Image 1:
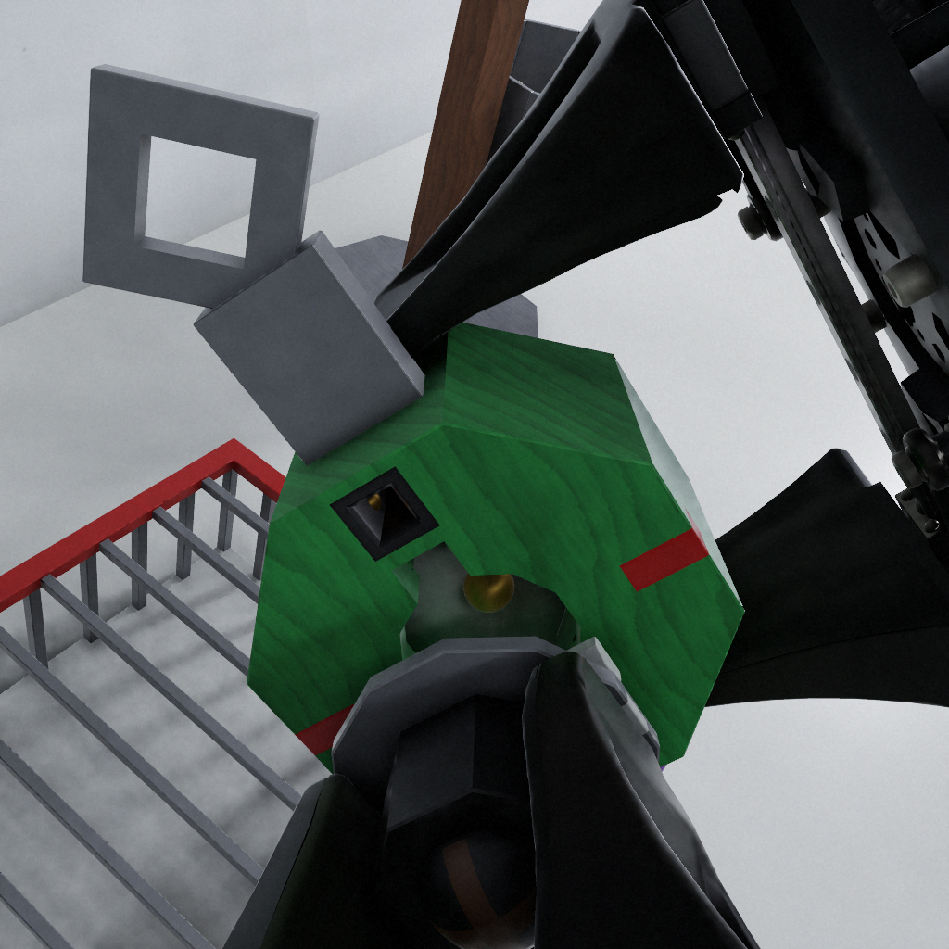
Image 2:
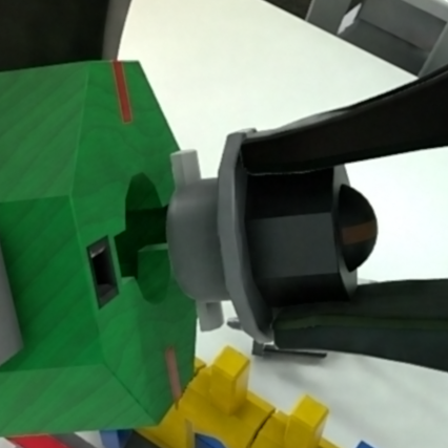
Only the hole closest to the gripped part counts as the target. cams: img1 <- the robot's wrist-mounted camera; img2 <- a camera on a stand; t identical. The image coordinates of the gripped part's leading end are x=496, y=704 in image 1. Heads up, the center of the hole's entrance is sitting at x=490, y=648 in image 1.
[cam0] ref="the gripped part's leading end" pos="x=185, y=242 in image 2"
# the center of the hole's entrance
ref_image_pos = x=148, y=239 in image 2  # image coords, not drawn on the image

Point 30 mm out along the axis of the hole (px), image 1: x=496, y=811
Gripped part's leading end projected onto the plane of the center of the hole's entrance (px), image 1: x=495, y=677
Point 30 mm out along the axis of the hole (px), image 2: x=303, y=223
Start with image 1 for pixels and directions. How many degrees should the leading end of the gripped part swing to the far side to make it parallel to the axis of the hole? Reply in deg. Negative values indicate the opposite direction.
-3.3
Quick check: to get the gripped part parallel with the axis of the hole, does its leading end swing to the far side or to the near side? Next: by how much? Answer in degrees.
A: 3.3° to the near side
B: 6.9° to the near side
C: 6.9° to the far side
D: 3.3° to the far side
A
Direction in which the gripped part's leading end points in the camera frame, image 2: [-0.98, 0.06, 0.19]
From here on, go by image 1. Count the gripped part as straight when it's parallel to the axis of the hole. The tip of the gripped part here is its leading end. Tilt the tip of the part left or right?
Left
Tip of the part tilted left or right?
Right
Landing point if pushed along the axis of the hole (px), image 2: x=157, y=245
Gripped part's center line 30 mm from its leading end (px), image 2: x=336, y=229
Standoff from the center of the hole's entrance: 6 mm
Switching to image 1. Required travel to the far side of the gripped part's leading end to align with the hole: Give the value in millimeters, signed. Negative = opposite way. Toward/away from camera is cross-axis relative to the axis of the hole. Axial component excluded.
-5
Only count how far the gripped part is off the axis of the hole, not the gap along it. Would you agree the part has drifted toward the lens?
No
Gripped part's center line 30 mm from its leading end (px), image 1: x=494, y=874
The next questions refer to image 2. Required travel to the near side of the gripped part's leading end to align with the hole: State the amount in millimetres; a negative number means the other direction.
5
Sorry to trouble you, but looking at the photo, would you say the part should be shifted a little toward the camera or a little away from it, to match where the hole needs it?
toward
